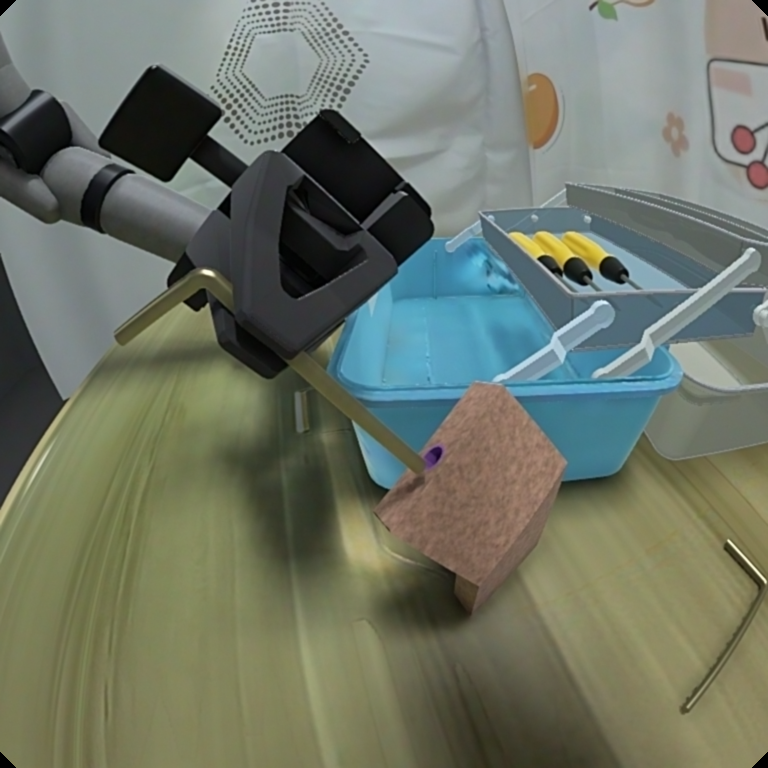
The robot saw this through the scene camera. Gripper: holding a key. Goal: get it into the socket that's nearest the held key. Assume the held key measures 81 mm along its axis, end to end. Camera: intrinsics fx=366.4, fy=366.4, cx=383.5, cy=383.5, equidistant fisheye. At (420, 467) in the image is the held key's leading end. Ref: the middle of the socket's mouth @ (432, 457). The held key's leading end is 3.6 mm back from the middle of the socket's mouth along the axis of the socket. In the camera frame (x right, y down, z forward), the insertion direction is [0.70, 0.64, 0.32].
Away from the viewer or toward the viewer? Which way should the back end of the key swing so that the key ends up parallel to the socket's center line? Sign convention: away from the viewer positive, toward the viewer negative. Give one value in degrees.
1

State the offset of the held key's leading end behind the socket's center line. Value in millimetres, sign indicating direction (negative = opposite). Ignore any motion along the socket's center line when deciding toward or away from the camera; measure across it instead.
-4.7

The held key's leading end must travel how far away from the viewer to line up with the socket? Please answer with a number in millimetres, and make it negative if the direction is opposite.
4.7

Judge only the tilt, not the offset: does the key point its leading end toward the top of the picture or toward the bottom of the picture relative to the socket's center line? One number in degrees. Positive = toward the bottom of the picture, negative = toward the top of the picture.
0

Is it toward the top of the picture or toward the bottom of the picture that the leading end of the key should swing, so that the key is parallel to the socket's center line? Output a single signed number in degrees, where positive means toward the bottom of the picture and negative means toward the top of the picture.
0
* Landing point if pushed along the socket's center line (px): (429, 474)
